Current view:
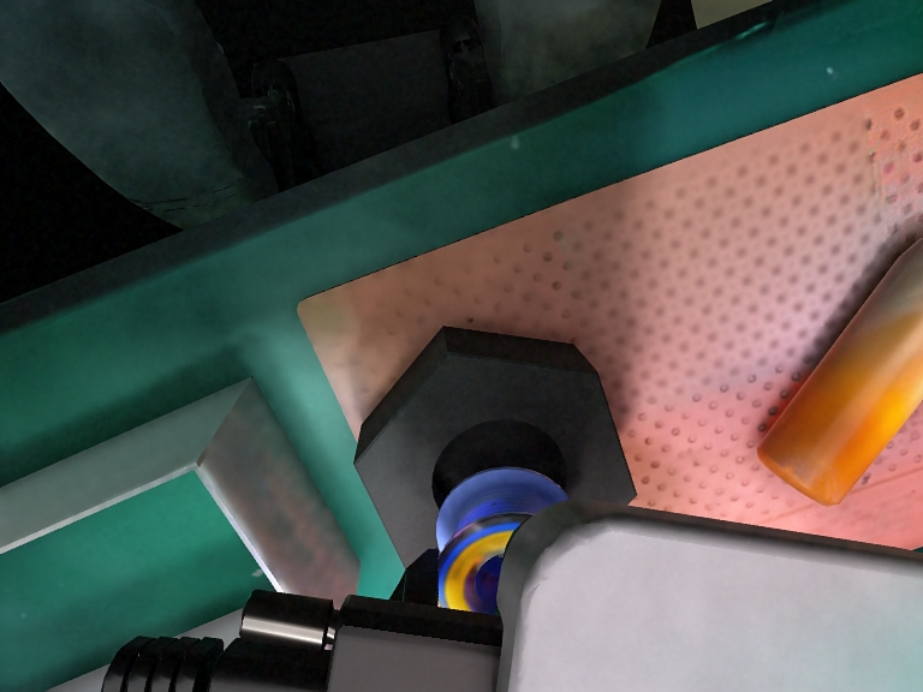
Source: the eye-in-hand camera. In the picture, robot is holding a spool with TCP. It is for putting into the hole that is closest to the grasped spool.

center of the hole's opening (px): [499, 480]
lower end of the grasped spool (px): [506, 528]
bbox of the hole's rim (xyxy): [432, 419, 566, 538]
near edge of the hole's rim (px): [484, 420]
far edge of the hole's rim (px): [514, 537]
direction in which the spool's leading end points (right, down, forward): [0.04, -0.29, 0.96]
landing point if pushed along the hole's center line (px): [500, 505]
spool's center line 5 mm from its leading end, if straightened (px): [509, 538]

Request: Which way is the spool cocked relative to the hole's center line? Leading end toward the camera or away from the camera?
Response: away

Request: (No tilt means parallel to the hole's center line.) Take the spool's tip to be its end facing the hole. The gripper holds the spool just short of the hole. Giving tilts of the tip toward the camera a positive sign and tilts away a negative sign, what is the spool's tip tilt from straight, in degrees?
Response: -2°

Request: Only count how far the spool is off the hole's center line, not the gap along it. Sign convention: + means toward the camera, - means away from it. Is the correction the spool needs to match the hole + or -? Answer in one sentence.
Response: The correction is +.

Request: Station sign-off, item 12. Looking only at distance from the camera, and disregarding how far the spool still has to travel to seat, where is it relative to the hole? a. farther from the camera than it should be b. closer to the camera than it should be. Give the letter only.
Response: a

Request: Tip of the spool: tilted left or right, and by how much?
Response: Right by 7°

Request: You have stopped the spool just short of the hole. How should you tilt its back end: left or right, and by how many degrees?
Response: Right, 7°
